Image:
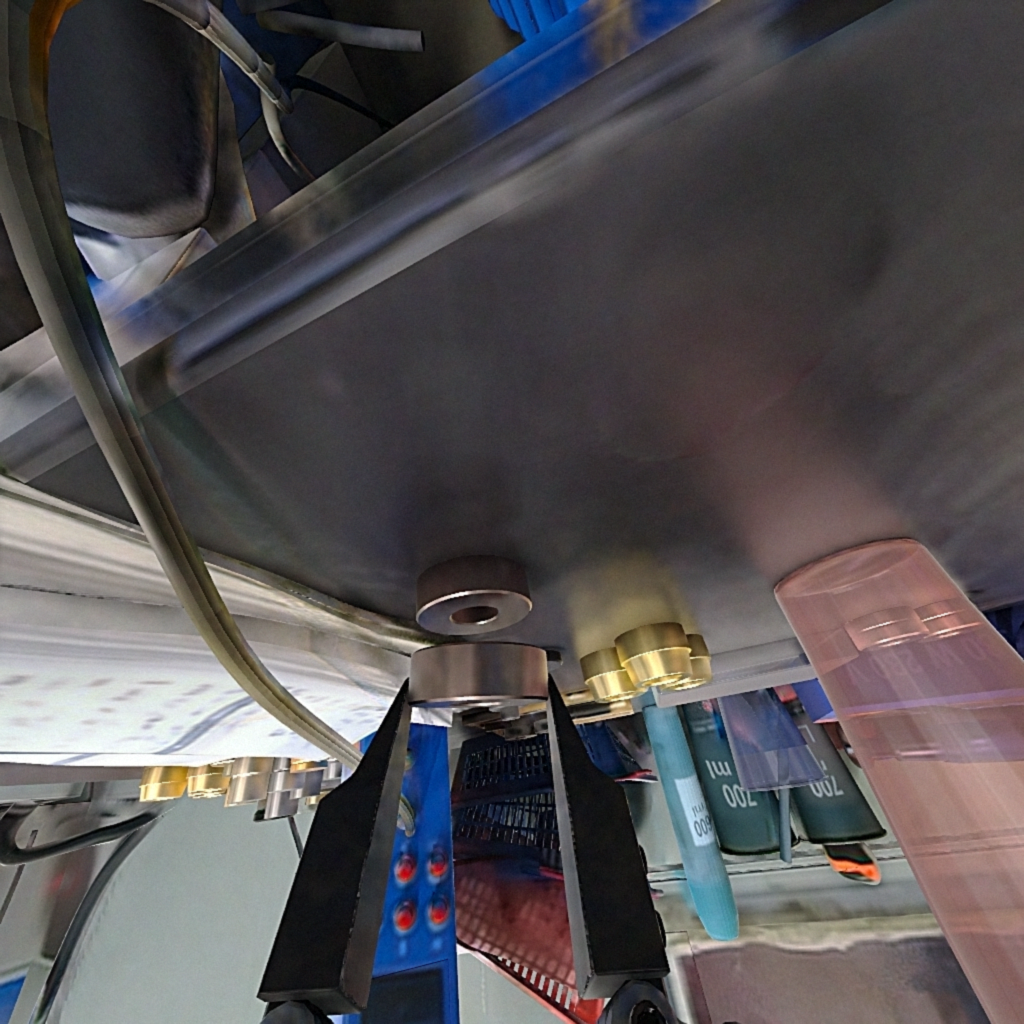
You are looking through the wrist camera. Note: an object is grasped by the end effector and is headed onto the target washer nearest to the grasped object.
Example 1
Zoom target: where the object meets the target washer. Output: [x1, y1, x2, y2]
[340, 490, 620, 770]
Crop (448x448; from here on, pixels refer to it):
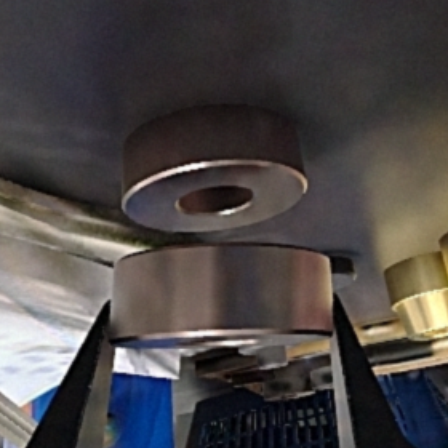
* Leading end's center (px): (223, 262)
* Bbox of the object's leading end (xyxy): [114, 241, 329, 277]
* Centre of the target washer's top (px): (216, 201)
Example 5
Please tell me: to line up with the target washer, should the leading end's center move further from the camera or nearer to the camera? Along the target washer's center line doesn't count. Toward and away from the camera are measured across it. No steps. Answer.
Further
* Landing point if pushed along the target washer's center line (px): (215, 182)
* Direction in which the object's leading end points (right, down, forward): [-0.04, -0.88, 0.48]
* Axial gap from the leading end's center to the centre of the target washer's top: 16 mm
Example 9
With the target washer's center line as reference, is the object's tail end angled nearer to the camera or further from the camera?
Further
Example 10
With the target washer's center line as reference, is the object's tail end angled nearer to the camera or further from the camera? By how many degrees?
6° further
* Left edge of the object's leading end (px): (115, 265)
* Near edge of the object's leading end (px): (220, 241)
